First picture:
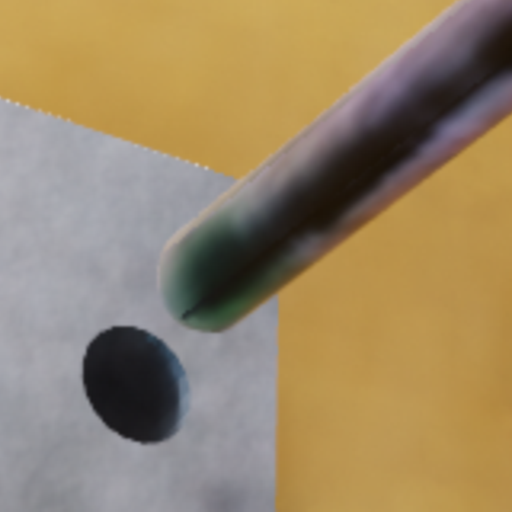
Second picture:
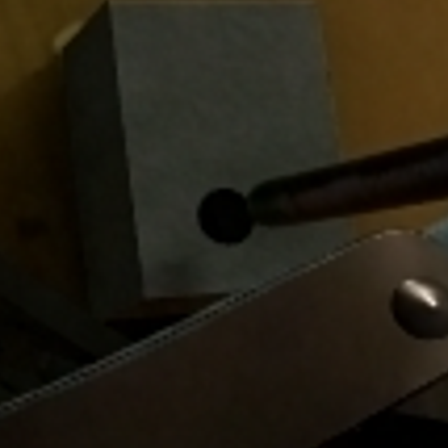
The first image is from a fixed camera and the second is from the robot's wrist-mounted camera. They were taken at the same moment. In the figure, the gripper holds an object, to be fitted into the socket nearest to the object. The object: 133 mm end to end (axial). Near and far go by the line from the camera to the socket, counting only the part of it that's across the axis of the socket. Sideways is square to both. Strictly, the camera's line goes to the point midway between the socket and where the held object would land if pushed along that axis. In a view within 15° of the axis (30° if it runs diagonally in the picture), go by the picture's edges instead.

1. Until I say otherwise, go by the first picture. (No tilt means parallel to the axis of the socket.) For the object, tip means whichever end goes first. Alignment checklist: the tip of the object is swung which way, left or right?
left

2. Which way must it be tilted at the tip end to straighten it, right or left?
right

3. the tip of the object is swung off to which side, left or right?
left

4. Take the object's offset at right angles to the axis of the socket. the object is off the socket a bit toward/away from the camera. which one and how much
away, 3.1 mm
